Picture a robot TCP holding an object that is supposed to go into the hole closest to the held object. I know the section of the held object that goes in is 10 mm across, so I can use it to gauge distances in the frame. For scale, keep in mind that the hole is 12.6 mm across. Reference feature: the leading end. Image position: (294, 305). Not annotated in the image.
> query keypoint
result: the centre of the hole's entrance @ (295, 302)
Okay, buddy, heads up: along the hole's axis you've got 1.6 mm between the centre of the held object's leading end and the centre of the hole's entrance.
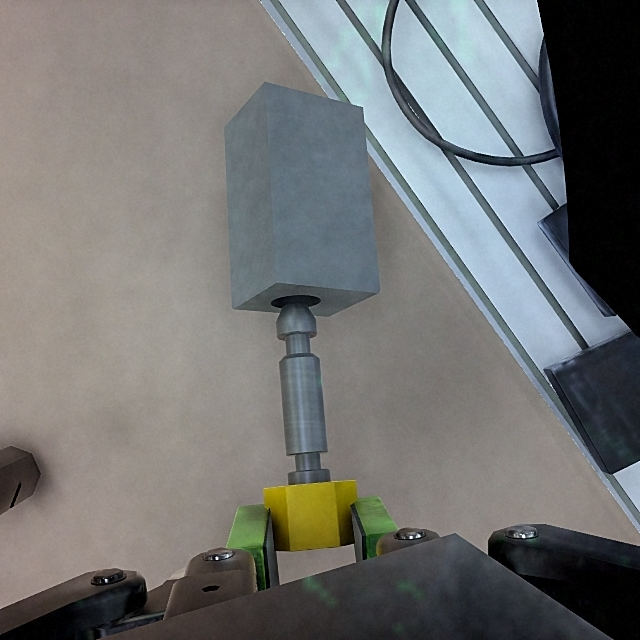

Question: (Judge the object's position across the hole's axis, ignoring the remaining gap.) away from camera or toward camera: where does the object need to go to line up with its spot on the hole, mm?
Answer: away from camera, 2.5 mm
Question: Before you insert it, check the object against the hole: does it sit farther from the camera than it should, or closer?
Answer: Closer
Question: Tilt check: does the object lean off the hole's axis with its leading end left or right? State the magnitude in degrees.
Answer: Left, 1°
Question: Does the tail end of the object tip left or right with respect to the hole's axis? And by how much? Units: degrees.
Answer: Right, 1°
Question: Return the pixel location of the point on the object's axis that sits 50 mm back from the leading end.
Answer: (312, 515)
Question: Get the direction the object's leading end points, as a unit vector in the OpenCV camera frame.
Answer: [-0.09, -0.97, 0.23]
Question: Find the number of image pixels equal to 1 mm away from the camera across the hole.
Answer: 1.1
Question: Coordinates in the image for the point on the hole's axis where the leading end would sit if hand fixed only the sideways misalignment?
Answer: (296, 308)
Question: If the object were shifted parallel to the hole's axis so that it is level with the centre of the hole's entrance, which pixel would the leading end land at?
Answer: (294, 299)
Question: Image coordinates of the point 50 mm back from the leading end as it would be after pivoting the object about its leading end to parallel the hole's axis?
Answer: (308, 515)
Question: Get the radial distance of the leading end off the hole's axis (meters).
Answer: 0.0025 m
